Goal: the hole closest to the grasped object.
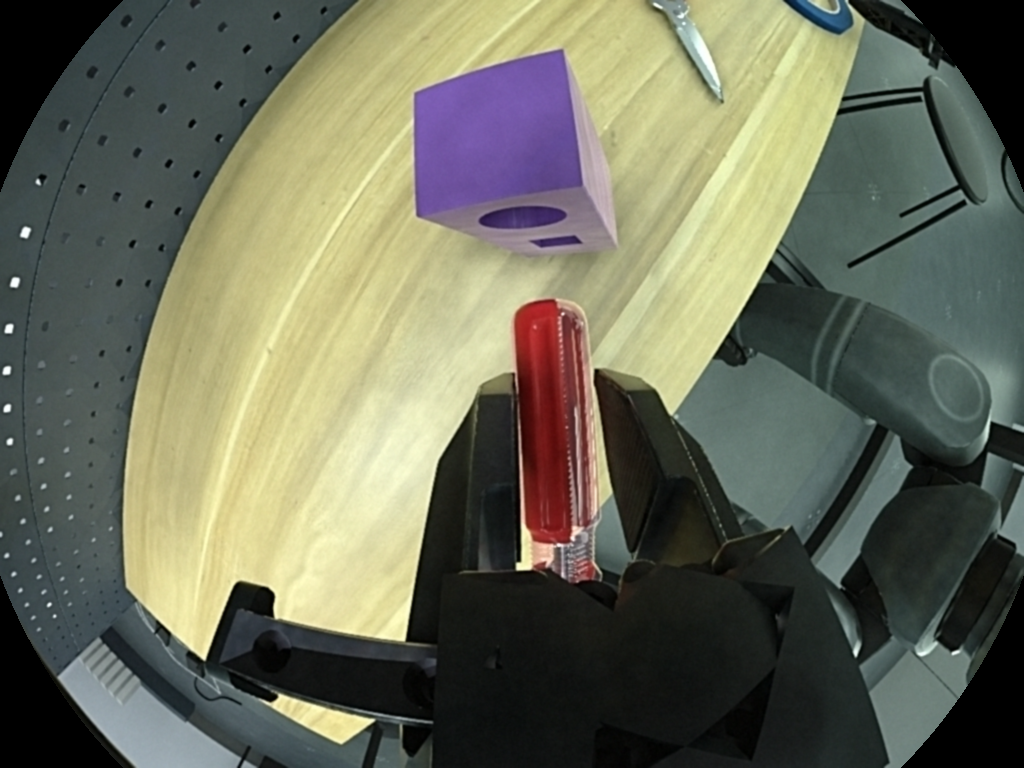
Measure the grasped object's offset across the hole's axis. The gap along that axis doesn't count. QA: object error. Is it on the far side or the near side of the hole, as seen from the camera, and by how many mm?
Far side, 8 mm
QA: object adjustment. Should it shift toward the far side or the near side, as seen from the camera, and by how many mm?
Near side, 8 mm
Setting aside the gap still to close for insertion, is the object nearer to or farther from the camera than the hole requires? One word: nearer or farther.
farther
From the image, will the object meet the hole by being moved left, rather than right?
Yes
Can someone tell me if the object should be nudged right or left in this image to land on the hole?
It should be nudged left.
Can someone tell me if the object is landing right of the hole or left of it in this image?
It's landing right of it.
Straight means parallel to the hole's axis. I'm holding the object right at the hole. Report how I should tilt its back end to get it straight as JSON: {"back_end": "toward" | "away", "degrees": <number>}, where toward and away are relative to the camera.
{"back_end": "away", "degrees": 17}
